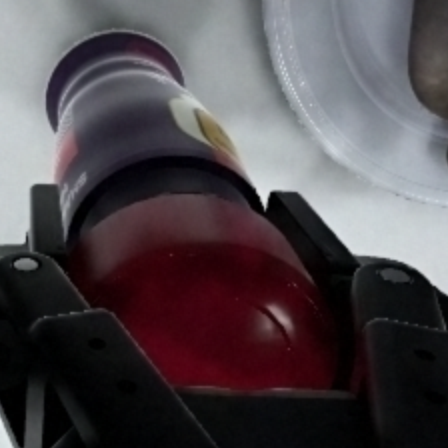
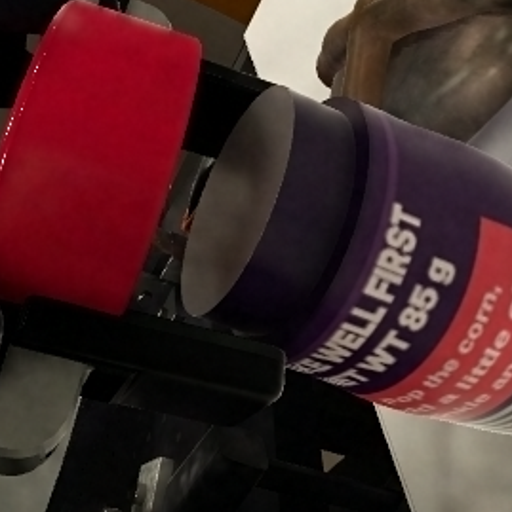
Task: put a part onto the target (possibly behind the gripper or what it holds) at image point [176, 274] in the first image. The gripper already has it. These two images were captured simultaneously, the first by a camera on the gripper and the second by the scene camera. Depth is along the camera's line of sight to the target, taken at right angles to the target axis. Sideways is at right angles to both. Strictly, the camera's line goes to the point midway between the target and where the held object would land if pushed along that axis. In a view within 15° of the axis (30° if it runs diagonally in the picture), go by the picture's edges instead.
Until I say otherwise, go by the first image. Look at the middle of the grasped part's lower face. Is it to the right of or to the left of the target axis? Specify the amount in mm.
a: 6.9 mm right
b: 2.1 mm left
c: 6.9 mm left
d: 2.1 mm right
b
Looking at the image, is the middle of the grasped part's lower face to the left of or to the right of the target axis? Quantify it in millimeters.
2.1 mm left
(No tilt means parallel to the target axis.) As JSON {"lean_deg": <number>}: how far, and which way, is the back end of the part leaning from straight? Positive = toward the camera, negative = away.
{"lean_deg": 5}
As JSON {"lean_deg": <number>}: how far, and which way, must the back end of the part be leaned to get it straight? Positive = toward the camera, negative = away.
{"lean_deg": -5}
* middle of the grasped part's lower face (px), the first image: (177, 306)
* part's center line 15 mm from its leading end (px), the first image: (191, 350)
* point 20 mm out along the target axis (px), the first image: (196, 332)
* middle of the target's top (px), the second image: (231, 196)
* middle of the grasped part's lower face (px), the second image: (150, 185)
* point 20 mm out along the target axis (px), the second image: (122, 153)
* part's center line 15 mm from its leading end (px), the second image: (60, 158)
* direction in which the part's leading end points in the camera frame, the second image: [0.93, 0.30, 0.21]
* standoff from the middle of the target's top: 13.8 mm
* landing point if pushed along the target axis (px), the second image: (224, 214)
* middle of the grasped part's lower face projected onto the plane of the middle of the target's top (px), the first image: (164, 267)
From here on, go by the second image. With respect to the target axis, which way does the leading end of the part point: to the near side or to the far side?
near side
